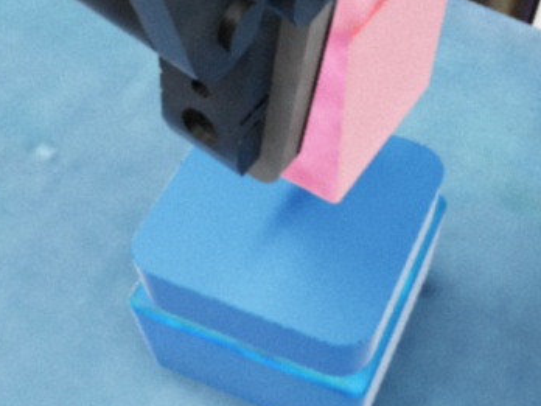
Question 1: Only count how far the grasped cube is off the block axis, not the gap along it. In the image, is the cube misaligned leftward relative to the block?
No
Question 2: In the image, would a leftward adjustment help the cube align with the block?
Yes
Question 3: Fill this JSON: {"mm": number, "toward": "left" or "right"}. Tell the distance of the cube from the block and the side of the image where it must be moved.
{"mm": 3.2, "toward": "left"}
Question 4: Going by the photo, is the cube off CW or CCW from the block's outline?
It's off 9° CW.
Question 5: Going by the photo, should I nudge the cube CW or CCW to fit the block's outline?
Nudge it 9° CCW.
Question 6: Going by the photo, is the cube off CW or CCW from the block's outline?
It's off 9° CW.
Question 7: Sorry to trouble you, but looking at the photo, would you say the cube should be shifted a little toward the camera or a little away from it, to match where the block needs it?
away
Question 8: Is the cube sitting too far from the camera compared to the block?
No
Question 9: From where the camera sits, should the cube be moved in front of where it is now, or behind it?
behind
